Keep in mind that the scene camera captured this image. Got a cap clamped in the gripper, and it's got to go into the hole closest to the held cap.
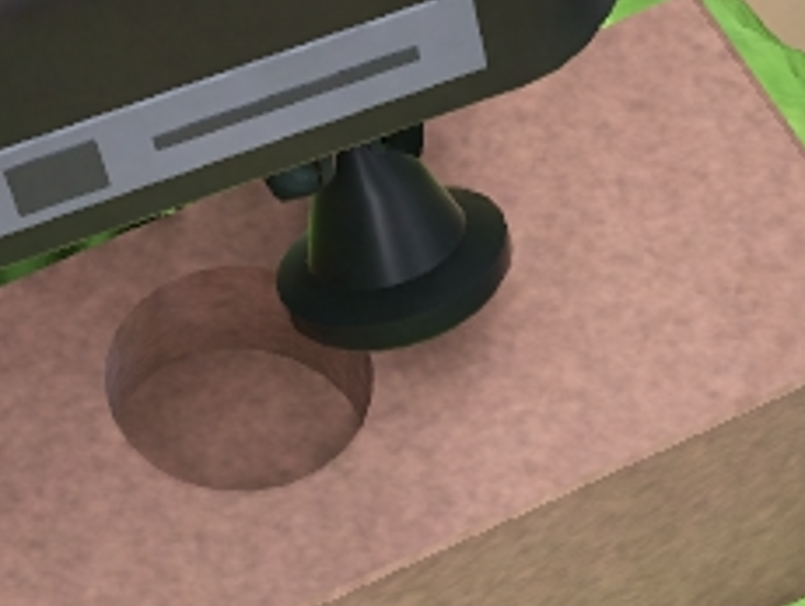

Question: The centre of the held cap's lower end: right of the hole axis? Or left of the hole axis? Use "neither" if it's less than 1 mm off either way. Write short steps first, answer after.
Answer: Bottom at (401, 287), hole at (239, 377)
Gap along the axis ≈ 6.7 mm
Pushed straight in, it lands at (398, 343)
Its miss has a component of 158.0 px right
Scale that way ≈ 14.97 px/mm
Offset = 158.0 / 14.97 = 10.6 mm
So: right
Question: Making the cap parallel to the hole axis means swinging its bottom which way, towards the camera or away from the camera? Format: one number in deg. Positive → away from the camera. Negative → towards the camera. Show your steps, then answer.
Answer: If it were straight, the cap would be seen about 34° from end-on
It's seen about 57° from end-on
Its upper end leans 57 - 34 = 23° away from the camera, so its bottom points towards the camera
So: 23
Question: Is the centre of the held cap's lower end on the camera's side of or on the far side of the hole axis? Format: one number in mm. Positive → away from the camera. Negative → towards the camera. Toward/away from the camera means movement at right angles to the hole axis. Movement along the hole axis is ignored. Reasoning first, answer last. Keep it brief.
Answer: Bottom at (401, 287), hole at (239, 377)
Gap along the axis ≈ 6.7 mm
Pushed straight in, it lands at (398, 343)
Its miss has a component of 40.0 px away from the camera
Scale that way ≈ 12.57 px/mm
Offset = 40.0 / 12.57 = 3.2 mm
So: 3.2
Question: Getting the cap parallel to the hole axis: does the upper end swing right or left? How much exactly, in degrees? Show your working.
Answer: Bottom at (401, 287)
10 mm back along its center line: (361, 164)
If it were straight, that would be at (406, 201)
The difference has a component of 45.8 px left
At about 15.43 px/mm, that's 45.8 / 15.43 = 3.0 mm
Its upper end leans asin(3.0 / 10) = 17° that way, so its bottom points right
So: right, 17°
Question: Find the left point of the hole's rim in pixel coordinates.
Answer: (104, 372)
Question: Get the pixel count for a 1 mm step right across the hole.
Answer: 15.0
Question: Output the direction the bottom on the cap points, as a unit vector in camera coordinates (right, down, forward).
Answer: [0.27, 0.79, 0.55]
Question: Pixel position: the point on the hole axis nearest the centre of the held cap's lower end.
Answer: (240, 322)
